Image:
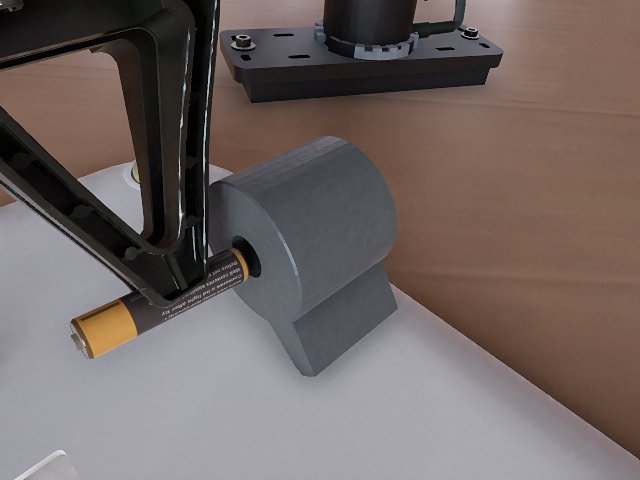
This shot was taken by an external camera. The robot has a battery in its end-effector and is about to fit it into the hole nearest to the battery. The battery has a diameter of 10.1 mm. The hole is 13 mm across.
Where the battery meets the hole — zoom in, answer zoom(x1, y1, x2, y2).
zoom(60, 150, 260, 350)
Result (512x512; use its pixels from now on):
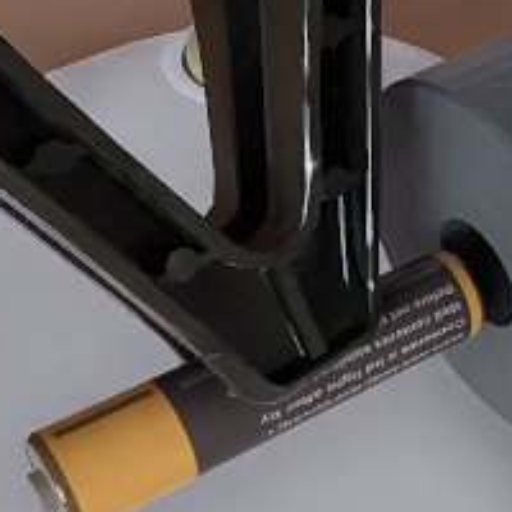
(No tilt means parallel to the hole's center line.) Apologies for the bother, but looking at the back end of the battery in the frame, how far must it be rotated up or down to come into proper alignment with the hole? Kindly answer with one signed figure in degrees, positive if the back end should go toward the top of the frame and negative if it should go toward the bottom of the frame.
-3.4°
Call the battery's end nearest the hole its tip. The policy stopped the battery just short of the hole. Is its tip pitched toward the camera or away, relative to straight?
Its tip is pitched away from the camera.
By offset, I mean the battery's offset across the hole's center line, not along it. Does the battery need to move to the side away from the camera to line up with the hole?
No
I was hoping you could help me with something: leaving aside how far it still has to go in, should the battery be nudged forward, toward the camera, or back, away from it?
forward
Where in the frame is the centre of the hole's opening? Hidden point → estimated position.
(477, 273)
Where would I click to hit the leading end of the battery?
(460, 289)
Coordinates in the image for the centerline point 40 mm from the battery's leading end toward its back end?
(91, 468)
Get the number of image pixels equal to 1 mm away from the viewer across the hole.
4.0
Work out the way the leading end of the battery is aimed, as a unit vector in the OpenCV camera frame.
[0.72, -0.37, 0.58]
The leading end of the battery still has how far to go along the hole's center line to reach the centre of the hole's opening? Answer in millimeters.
1.1 mm
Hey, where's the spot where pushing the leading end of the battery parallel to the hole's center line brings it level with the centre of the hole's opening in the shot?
(468, 285)
